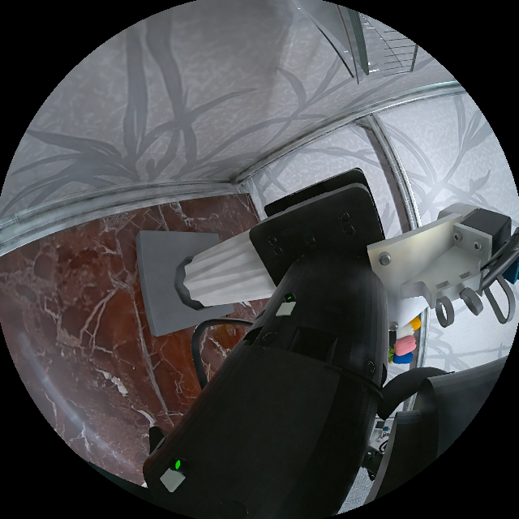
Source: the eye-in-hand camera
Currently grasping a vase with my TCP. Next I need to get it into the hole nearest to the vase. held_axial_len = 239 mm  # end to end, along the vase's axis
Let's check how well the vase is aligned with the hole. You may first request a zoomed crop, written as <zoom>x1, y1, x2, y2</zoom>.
<zoom>140, 180, 290, 330</zoom>
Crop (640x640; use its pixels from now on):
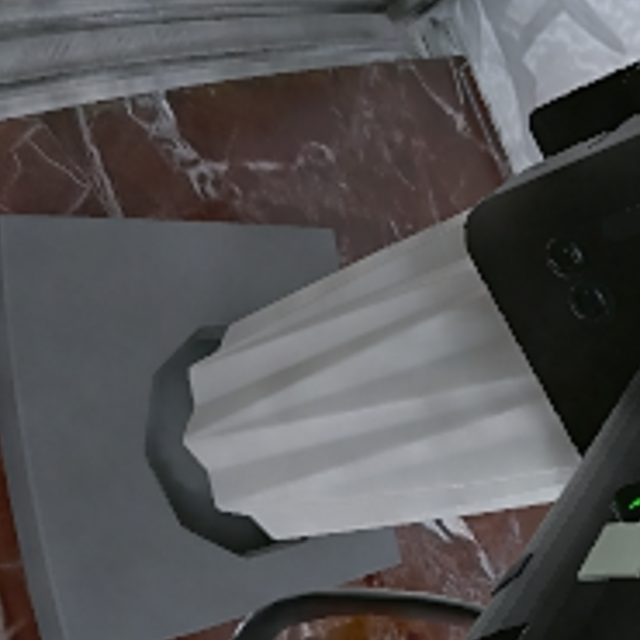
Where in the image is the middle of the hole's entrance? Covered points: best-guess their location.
[251, 437]
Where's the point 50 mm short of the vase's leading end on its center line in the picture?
[361, 401]
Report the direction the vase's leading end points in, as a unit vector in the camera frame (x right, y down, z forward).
[-0.77, 0.25, 0.59]
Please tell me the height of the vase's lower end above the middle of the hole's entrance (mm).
4.5 mm
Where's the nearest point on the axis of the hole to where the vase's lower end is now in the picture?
[257, 435]
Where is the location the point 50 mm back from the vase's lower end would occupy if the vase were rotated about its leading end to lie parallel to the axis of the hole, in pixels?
[360, 404]
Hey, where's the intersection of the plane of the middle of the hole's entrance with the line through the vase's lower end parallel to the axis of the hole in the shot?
[269, 430]
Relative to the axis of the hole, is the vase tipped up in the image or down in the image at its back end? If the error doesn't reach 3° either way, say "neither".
neither
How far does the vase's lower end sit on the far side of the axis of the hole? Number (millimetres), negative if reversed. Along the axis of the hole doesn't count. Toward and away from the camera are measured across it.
8.6
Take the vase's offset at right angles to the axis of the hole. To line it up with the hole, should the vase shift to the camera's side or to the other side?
the camera's side
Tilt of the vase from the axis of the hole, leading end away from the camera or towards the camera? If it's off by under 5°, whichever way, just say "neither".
neither
